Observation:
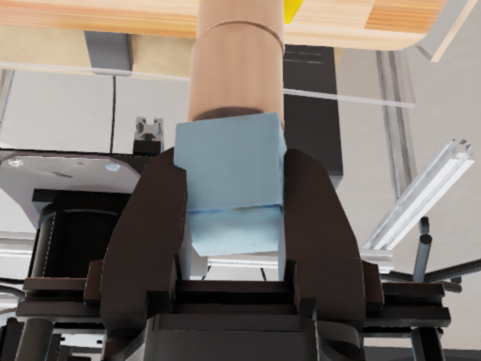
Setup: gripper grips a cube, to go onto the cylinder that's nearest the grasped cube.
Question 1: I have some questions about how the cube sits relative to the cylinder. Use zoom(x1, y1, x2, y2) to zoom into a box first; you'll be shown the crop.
zoom(90, 60, 330, 300)
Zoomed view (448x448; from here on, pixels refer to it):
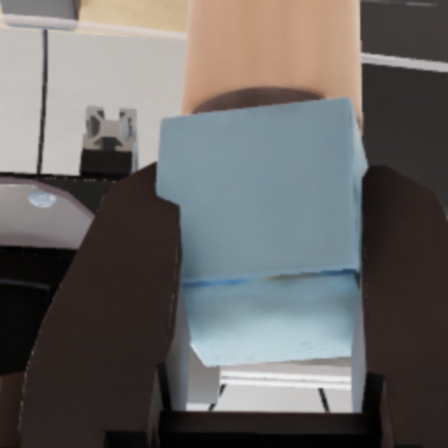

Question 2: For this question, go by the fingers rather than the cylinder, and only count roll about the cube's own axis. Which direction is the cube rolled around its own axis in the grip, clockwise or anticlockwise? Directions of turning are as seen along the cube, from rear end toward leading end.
anticlockwise
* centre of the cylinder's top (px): (271,138)
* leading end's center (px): (274,159)
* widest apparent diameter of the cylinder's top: 184 px
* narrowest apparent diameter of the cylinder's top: 98 px
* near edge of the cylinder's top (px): (272,84)
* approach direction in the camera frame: [0.01, -0.89, 0.46]
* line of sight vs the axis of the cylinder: 58°
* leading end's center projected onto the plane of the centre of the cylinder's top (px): (274,140)
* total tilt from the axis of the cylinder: 2°
